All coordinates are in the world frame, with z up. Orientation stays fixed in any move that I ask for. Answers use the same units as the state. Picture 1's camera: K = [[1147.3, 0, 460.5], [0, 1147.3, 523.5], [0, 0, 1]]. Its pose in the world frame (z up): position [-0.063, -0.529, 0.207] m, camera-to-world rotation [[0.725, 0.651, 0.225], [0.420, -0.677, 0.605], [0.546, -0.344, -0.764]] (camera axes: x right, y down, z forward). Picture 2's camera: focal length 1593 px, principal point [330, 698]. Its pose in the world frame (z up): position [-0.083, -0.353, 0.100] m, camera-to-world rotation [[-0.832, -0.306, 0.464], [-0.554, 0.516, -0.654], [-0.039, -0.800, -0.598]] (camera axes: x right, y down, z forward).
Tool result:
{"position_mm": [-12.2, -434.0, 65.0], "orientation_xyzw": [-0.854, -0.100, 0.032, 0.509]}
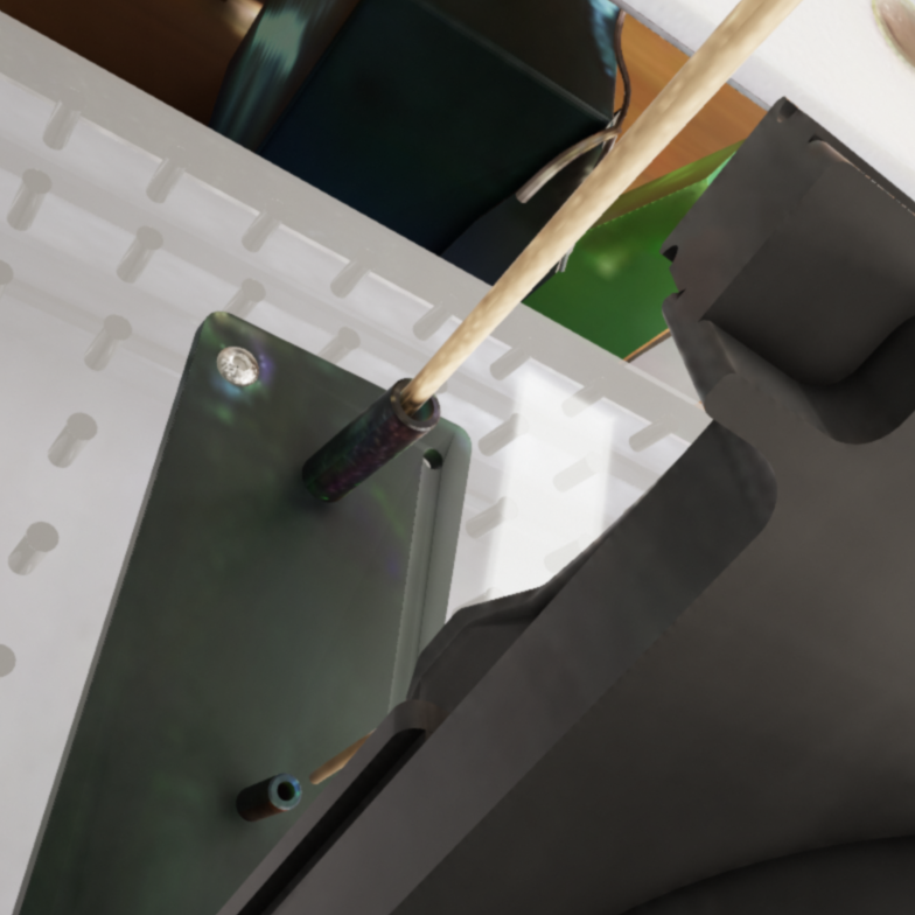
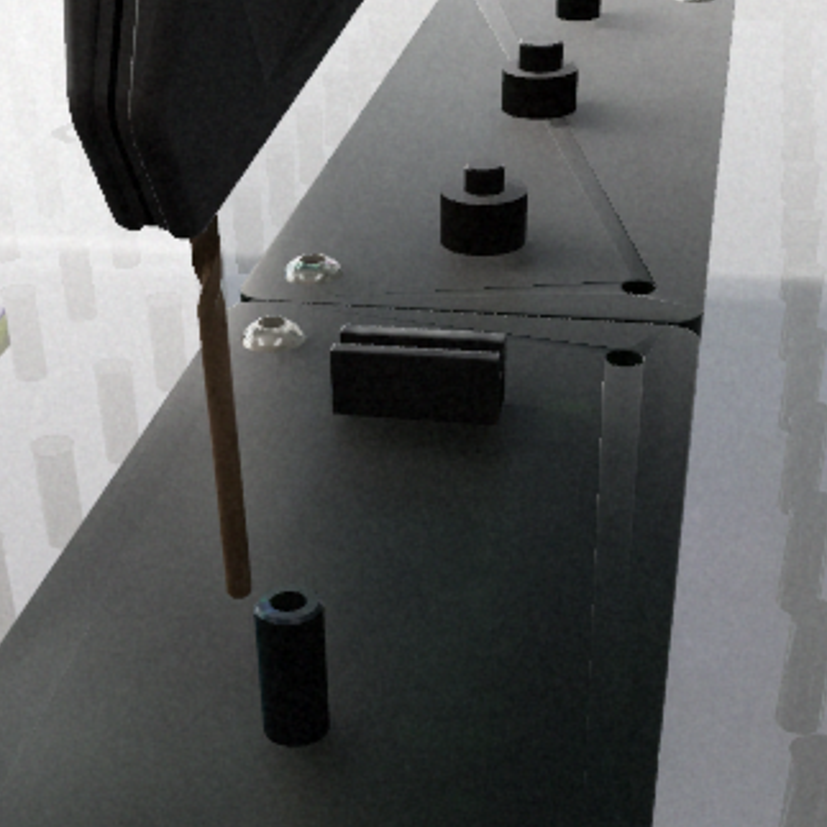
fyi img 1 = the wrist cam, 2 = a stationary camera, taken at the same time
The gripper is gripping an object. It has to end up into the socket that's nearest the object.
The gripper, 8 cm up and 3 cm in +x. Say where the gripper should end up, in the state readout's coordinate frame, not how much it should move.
[17.8, -434.0, 145.0]
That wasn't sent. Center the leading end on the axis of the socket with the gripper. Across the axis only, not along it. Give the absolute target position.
[-14.6, -438.0, 65.0]
